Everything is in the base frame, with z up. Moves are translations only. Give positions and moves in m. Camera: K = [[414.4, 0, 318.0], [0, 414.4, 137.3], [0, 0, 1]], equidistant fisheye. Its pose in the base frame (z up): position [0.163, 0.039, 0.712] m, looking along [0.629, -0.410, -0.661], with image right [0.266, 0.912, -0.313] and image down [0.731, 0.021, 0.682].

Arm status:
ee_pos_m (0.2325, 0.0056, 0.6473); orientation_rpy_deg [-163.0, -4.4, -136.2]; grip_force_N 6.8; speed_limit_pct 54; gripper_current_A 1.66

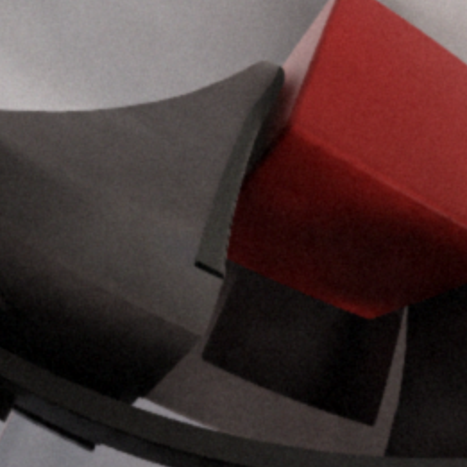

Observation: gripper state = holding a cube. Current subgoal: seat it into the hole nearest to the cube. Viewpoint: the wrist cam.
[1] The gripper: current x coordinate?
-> 0.2325 m
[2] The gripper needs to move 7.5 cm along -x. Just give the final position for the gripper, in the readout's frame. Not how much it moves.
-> (0.1575, 0.0056, 0.6473)
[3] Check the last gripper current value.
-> 1.66 A
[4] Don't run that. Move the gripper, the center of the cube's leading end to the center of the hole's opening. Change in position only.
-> (0.0162, 0.0078, 0.0227)
